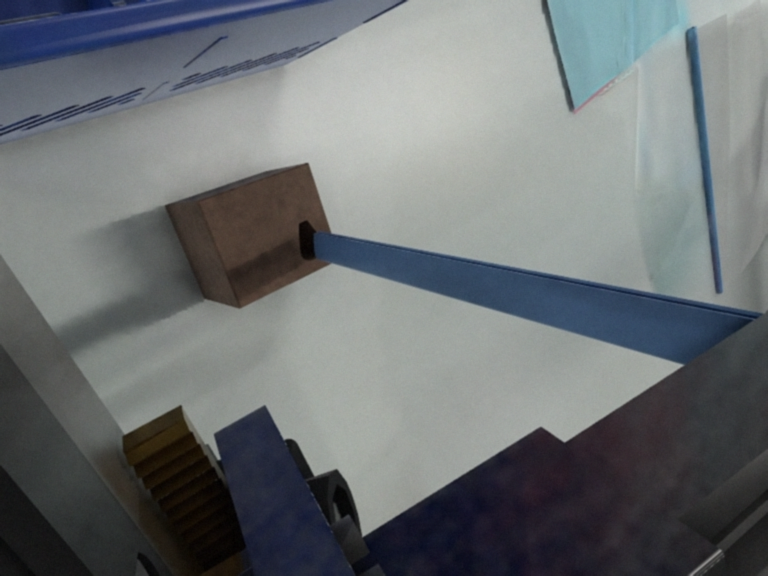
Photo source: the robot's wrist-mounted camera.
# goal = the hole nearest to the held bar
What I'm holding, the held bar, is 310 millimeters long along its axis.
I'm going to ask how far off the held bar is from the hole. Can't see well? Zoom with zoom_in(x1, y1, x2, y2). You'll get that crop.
zoom_in(270, 180, 390, 300)
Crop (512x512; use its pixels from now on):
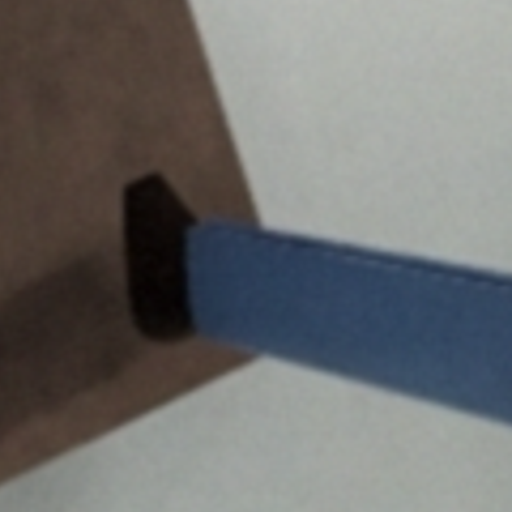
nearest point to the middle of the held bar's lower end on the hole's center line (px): (217, 259)

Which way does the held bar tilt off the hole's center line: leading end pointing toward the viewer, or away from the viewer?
away
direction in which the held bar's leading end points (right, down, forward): [-0.55, -0.17, 0.82]
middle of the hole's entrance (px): (168, 258)
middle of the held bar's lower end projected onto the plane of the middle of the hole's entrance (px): (167, 278)
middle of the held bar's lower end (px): (215, 280)

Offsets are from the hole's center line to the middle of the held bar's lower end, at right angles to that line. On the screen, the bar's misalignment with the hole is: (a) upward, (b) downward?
(b) downward

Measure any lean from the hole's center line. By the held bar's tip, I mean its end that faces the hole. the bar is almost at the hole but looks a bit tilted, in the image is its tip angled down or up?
its tip is angled up.

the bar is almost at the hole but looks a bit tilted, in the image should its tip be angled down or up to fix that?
its tip should be angled down.
